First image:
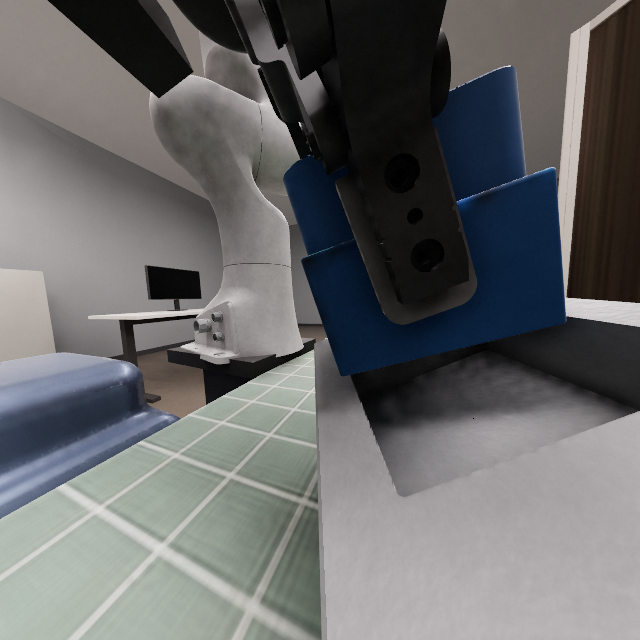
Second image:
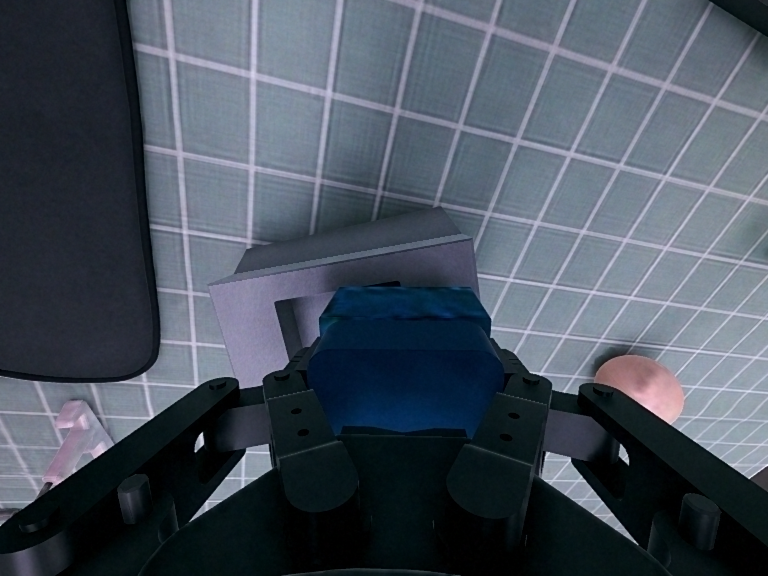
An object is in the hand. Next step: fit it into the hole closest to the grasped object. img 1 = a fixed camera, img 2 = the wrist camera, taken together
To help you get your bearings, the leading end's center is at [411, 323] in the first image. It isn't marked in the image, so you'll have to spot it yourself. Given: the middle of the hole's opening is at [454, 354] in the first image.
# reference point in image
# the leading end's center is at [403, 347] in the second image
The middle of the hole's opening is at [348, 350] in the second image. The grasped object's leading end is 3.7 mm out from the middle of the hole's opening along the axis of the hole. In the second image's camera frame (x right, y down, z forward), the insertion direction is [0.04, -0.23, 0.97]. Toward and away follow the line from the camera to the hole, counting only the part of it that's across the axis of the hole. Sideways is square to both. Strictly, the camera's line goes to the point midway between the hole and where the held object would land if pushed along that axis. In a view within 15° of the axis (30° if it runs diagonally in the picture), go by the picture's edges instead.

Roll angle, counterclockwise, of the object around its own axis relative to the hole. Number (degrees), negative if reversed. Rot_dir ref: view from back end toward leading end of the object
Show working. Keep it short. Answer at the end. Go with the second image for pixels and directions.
Across its leading end, its midline runs from [341, 346] to [468, 347]
Matched to the hole, that would run from [342, 355] to [467, 338]
So it's rolled about 9° clockwise
Answer: -9
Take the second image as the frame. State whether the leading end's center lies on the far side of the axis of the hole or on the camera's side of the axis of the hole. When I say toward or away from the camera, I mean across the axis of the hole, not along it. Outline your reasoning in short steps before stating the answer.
The second image: leading end at [403, 347], hole at [348, 350]
The first image: leading end at [411, 323], hole at [454, 354]
Let g be the gap along the axis, d the offset away from the second image's camera, and s the offset to the right in the second image
s ≈ 27.2 mm
In the second image it looks -10.5 mm out along the axis: 0.42 g + 0.89 d - 0.16 s = -10.5
In the first image it looks 15.8 mm out along the axis: 0.87 g + 0.07 d + 0.48 s = 15.8
Solving: g = 3.9 mm, d = -8.7 mm
Answer: Camera's side
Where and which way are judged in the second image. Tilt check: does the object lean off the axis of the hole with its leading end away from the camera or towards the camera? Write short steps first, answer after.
Leading end at [403, 347]
50 mm back along its center line: [403, 411]
If it were straight, that would be at [405, 403]
The difference has a component of 8.7 px away from the camera
At about 2.53 px/mm, that's 8.7 / 2.53 = 3.4 mm
Its back end leans asin(3.4 / 50) = 4° that way, so its leading end points towards the camera
Answer: Towards
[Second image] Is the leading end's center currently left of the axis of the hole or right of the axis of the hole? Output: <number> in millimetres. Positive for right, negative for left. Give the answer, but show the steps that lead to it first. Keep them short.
Leading end at [403, 347], hole at [348, 350]
Gap along the axis ≈ 3.7 mm
Pushed straight in, it lands at [403, 344]
Its miss has a component of 53.4 px right
Scale that way ≈ 1.96 px/mm
Offset = 53.4 / 1.96 = 27.2 mm
Answer: +27.2
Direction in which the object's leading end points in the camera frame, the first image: [0.32, 0.92, 0.22]
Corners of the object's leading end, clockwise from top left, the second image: [337, 286], [471, 286], [464, 402], [344, 400]
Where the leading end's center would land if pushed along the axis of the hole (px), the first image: [413, 330]
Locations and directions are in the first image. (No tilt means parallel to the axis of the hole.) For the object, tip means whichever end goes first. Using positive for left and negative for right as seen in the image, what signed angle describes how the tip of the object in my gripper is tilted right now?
4°
